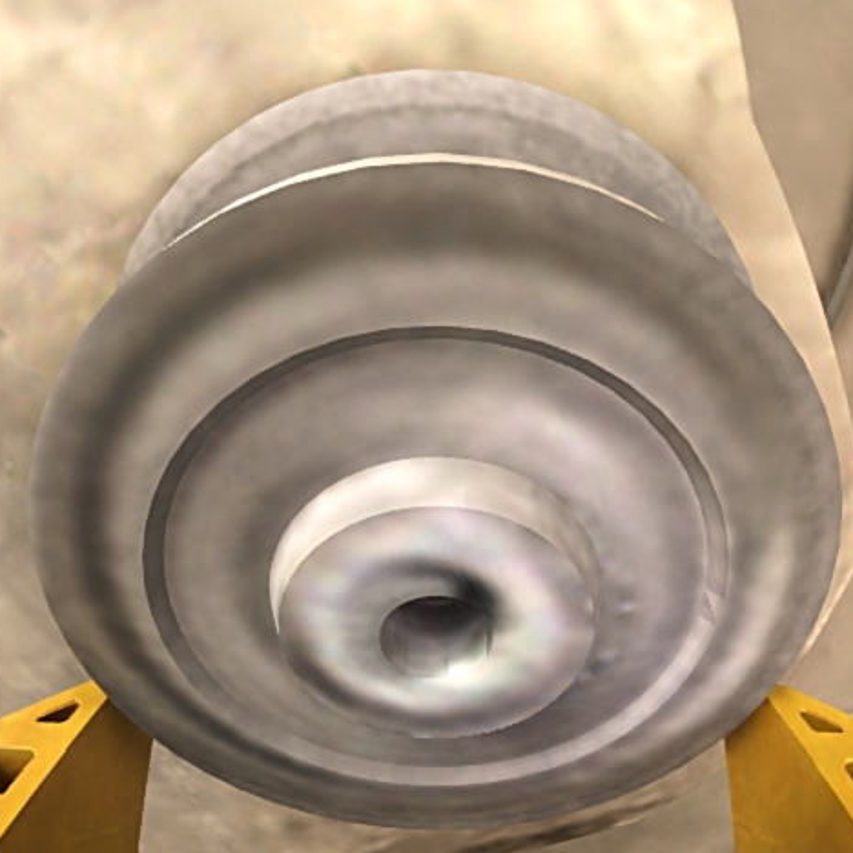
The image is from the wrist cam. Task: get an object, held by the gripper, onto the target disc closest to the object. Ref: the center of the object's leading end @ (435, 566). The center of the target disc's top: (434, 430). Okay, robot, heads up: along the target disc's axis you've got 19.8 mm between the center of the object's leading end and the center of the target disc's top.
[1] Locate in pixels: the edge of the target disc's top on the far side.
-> (424, 680)
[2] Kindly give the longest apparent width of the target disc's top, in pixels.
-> 643 px
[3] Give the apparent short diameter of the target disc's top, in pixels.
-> 583 px
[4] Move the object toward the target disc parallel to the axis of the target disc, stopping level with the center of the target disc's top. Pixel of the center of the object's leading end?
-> (438, 494)
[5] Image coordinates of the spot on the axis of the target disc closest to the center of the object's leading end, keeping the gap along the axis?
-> (431, 493)
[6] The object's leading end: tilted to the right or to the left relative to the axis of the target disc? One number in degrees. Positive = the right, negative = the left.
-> -2
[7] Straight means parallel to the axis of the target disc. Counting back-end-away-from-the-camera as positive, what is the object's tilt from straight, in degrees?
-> 5 degrees
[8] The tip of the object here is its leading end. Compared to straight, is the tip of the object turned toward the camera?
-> Yes
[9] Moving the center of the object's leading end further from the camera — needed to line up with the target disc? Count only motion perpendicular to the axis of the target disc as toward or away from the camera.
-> No
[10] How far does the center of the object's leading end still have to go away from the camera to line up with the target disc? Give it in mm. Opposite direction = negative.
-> -10
